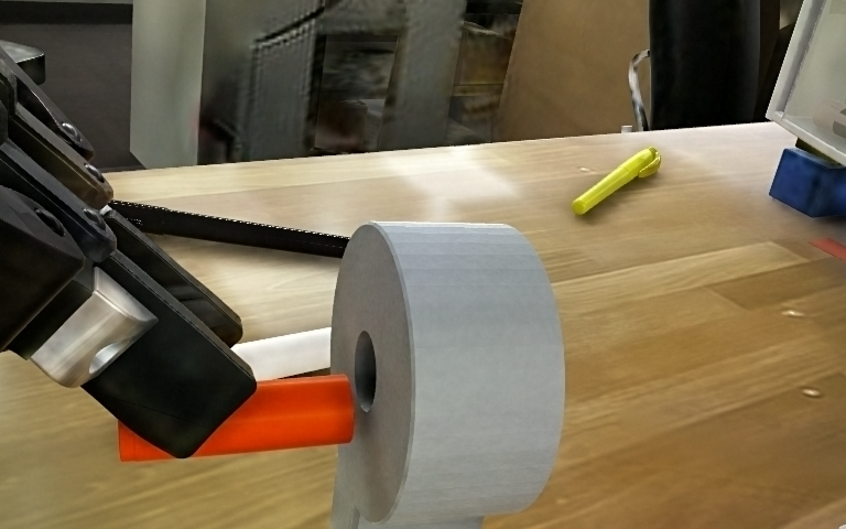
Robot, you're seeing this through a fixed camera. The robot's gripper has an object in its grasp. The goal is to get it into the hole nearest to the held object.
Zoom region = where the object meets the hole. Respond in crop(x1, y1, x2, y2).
crop(190, 220, 480, 510)
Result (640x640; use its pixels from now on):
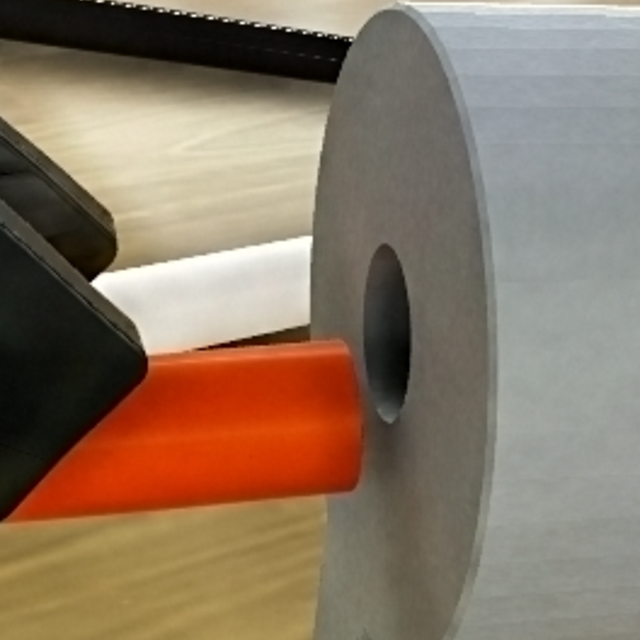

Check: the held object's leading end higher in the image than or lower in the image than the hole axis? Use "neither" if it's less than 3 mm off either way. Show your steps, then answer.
Leading end at [347, 415], hole at [386, 332]
Gap along the axis ≈ 3.6 mm
Pushed straight in, it lands at [383, 413]
Its miss has a component of 80.8 px down in the image
Scale that way ≈ 10.47 px/mm
Offset = 80.8 / 10.47 = 7.7 mm
Answer: Lower

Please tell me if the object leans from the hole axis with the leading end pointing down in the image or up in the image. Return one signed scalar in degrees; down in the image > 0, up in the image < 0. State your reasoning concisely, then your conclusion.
Leading end at [347, 415]
20 mm back along its center line: [137, 433]
If it were straight, that would be at [138, 425]
The difference has a component of 8.9 px down in the image
At about 10.87 px/mm, that's 8.9 / 10.87 = 0.8 mm
Its back end leans asin(0.8 / 20) = 2° that way, so its leading end points up in the image
Answer: -2

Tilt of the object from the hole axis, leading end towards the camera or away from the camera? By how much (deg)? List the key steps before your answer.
Leading end at [347, 415]
20 mm back along its center line: [137, 433]
If it were straight, that would be at [138, 425]
The difference has a component of 1.9 px away from the camera
At about 1.7 px/mm, that's 1.9 / 1.7 = 1.1 mm
Its back end leans asin(1.1 / 20) = 3° that way, so its leading end points towards the camera
Answer: Towards, 3 degrees

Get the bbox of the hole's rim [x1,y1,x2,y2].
[363, 243, 411, 421]

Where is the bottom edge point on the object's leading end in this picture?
[352, 491]

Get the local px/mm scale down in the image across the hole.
10.5

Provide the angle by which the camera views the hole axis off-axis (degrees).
74 degrees

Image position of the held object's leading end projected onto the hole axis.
[349, 333]
